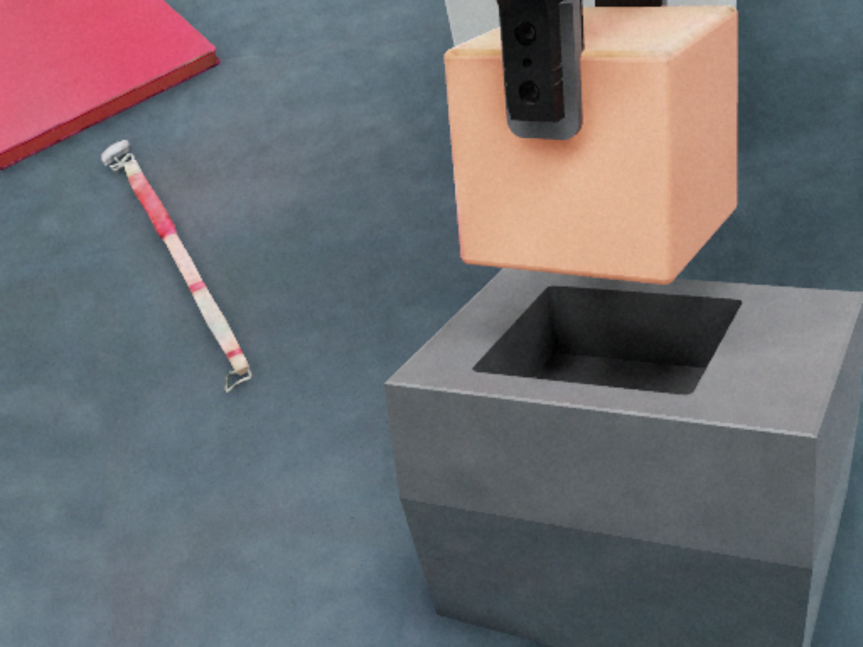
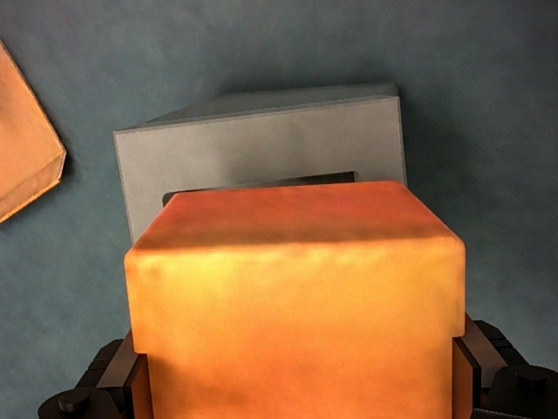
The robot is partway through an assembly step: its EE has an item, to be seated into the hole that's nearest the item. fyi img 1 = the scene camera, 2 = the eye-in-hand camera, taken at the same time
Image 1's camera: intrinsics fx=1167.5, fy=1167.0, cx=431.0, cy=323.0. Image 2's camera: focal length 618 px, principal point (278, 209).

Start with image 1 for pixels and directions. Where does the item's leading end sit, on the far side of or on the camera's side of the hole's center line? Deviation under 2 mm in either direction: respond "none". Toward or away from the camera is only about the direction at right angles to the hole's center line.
Far side
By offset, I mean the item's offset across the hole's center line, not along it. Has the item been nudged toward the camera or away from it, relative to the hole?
Away from it
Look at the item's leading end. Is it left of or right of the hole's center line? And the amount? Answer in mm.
Left, 1 mm
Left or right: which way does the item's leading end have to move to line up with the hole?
Right
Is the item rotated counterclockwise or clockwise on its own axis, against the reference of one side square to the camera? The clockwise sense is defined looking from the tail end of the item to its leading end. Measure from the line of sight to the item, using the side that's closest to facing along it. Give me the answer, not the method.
Clockwise
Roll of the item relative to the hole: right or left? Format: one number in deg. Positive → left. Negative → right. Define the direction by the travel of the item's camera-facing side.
3
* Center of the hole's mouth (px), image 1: (611, 334)
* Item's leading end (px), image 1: (602, 236)
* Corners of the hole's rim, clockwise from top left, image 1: (548, 284), (744, 299), (690, 396), (469, 371)
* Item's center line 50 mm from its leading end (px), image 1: (596, 82)
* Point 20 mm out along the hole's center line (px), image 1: (608, 277)
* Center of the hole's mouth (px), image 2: (273, 276)
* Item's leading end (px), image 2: (293, 292)
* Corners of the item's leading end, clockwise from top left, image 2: (173, 192), (402, 179), (406, 385), (192, 397)
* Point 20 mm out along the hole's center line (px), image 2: (273, 294)
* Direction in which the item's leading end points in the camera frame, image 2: [0.00, -0.21, 0.98]
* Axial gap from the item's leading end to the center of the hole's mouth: 31 mm
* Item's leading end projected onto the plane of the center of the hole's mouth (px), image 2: (291, 264)
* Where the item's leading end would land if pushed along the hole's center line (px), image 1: (607, 324)
